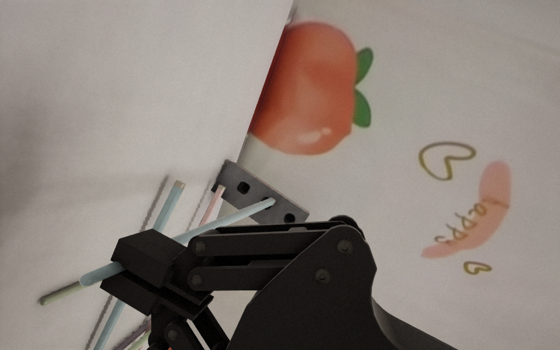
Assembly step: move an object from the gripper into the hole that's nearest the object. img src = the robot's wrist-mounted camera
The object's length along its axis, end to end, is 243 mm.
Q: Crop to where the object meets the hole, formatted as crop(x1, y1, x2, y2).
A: crop(230, 150, 330, 250)
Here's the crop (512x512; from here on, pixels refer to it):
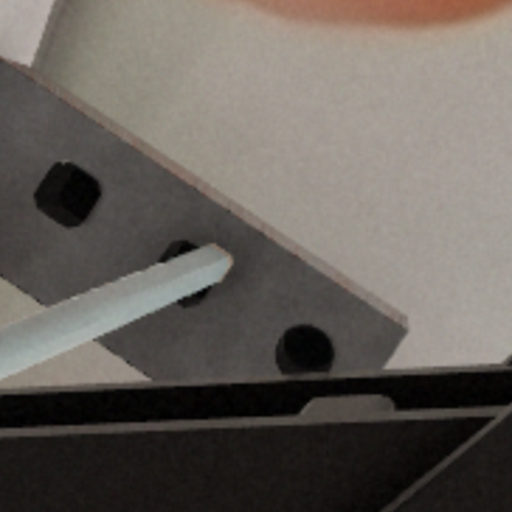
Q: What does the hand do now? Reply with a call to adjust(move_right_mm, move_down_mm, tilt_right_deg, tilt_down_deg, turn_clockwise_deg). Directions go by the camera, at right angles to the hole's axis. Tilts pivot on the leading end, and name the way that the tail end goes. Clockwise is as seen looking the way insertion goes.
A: adjust(-7.2, 2.9, 6, -2, 0)
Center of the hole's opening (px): x=184, y=273
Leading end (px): x=214, y=262
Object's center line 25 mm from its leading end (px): x=186, y=274
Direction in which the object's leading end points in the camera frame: [0.19, -0.01, 0.98]
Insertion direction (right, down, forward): [0.08, 0.03, 1.00]
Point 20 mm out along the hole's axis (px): x=171, y=279
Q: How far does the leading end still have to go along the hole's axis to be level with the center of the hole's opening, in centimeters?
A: Can't tell exactly when looking along the axis: probably 0 to 2.2 cm. A side view would help.
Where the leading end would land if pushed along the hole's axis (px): x=218, y=260
